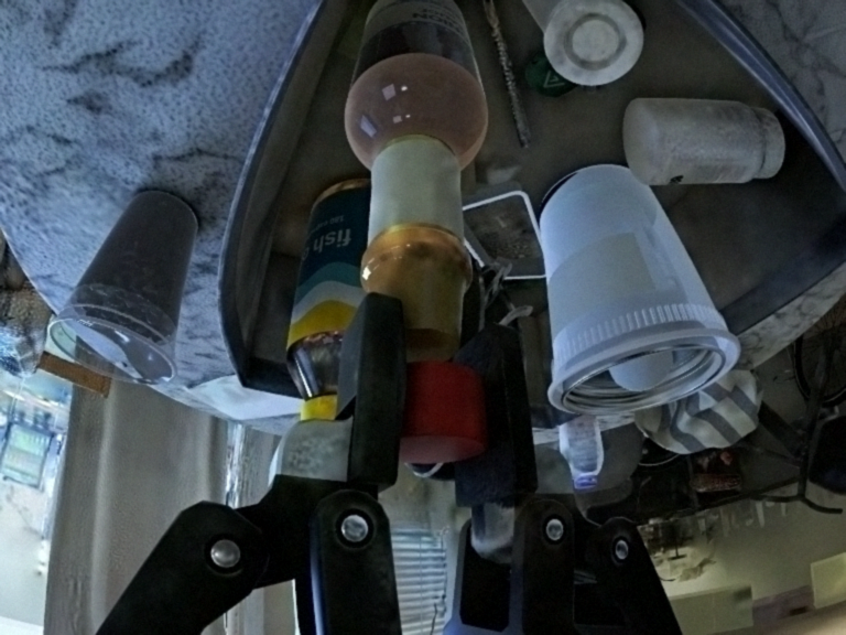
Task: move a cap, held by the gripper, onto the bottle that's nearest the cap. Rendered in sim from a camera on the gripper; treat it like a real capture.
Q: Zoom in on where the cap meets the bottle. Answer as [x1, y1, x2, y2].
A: [310, 290, 540, 520]
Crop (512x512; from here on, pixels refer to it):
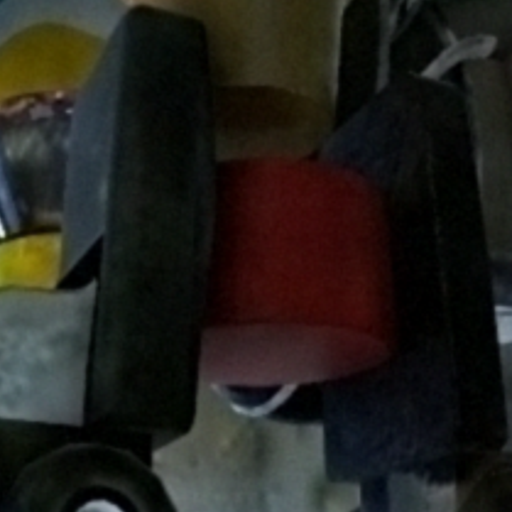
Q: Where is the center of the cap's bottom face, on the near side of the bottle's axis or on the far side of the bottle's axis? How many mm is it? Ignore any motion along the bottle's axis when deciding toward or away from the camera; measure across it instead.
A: 3 mm to the far side
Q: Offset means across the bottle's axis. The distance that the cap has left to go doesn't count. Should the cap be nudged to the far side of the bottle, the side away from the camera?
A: No
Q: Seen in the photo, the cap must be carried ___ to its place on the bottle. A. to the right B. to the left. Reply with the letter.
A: B
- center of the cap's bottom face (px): (260, 210)
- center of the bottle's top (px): (240, 131)
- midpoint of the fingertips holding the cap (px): (267, 87)
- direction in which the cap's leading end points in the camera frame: [-0.01, -0.85, 0.53]
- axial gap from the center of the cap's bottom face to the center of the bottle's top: 7 mm
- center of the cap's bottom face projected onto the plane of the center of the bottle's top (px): (258, 143)
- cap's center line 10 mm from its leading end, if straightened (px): (262, 311)
